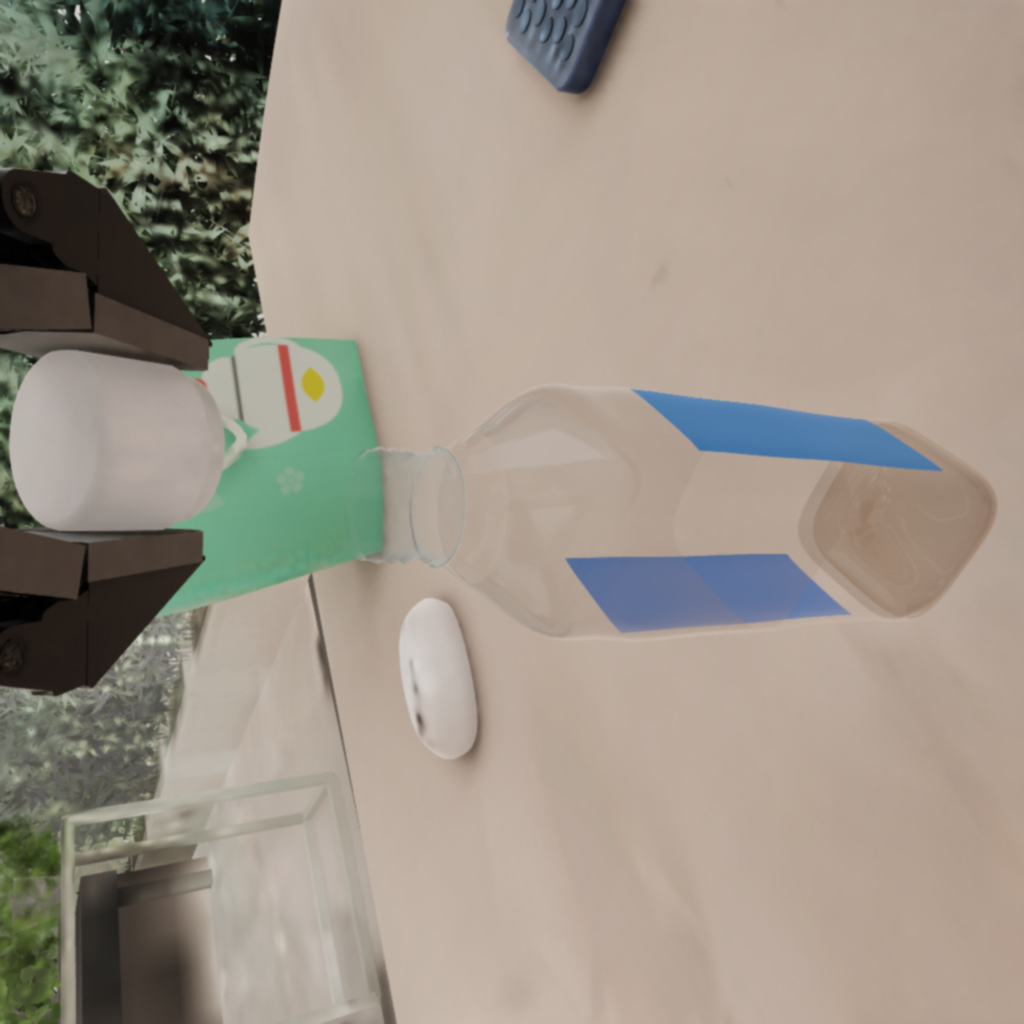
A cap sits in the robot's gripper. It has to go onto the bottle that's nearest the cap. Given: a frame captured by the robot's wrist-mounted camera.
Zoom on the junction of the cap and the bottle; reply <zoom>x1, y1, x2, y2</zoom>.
<zoom>0, 210, 530, 740</zoom>
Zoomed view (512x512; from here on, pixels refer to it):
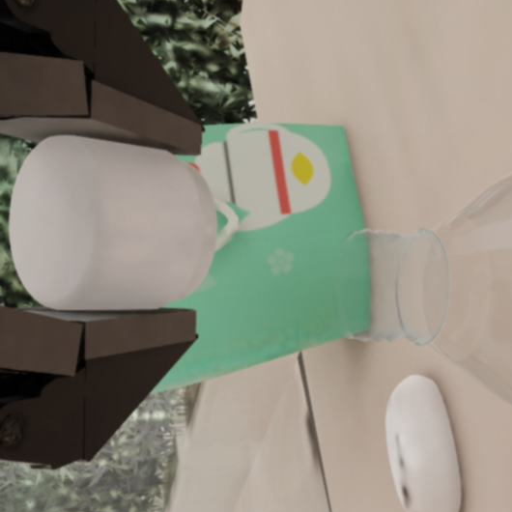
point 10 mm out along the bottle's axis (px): (317, 284)

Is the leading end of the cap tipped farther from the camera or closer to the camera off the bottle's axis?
farther

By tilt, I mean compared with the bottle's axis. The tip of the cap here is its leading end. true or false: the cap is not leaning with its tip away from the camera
false
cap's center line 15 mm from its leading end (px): (101, 225)

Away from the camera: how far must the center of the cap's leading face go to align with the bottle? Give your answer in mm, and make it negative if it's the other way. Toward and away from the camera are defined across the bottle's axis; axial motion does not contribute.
2
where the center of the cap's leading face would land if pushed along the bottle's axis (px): (363, 241)

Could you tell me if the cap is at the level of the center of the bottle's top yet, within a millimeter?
no
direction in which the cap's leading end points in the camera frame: [0.54, 0.00, 0.84]
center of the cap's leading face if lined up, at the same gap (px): (169, 280)
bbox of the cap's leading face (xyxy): [131, 160, 218, 301]
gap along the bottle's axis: 41 mm
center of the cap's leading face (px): (172, 230)
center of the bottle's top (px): (359, 285)
